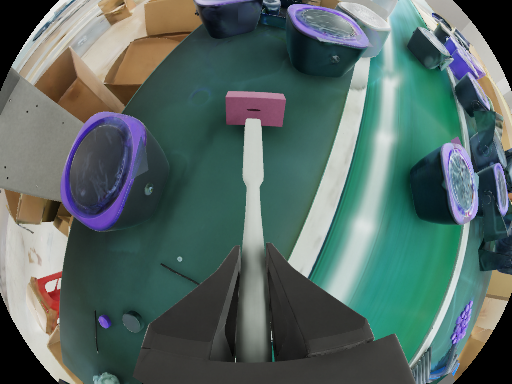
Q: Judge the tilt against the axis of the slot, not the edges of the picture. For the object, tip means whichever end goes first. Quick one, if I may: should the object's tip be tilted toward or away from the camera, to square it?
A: Away
